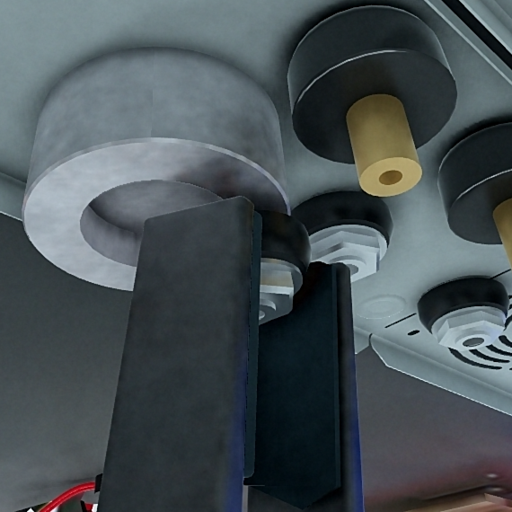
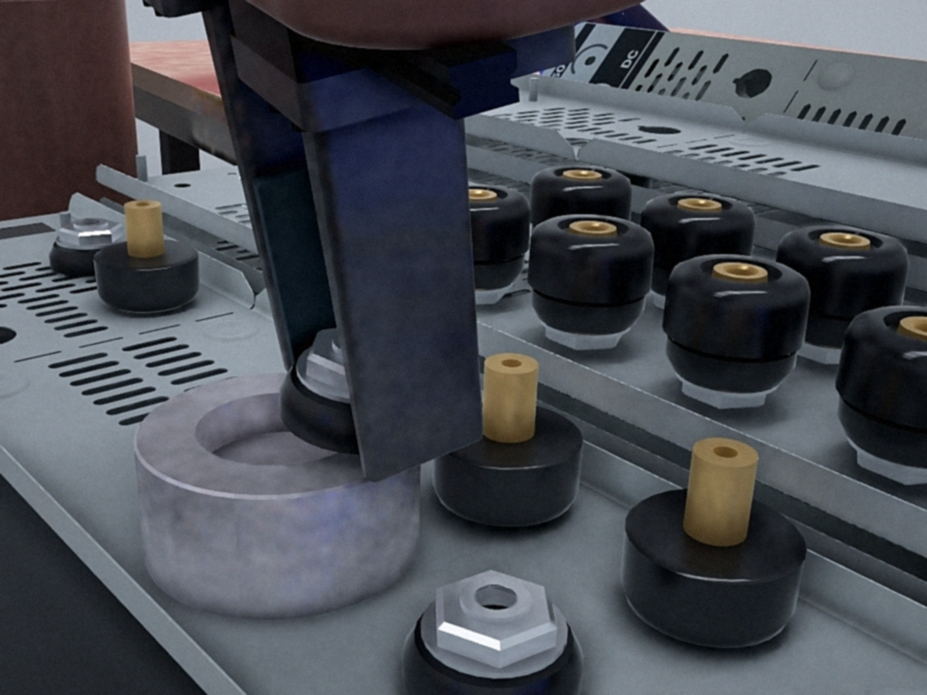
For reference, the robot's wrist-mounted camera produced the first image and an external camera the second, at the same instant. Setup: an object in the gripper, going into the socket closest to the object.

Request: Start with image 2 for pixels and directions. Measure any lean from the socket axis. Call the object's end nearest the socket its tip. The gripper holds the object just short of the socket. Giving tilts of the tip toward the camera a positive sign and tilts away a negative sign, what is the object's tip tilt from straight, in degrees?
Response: -6°
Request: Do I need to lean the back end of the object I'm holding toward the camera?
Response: No.
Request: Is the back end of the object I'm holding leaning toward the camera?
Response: Yes.
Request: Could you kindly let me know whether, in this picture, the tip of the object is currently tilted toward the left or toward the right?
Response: The tip is tilted toward the left.
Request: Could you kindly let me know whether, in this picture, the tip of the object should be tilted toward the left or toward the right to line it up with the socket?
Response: The tip should be tilted toward the right.
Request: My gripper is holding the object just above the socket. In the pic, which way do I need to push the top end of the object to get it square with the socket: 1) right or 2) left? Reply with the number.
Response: 2
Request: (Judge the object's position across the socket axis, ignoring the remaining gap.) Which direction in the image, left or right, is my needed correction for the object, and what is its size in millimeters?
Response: Left, 15 mm
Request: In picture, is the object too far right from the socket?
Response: Yes
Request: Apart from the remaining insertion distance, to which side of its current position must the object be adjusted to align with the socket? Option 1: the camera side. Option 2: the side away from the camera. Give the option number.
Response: 2
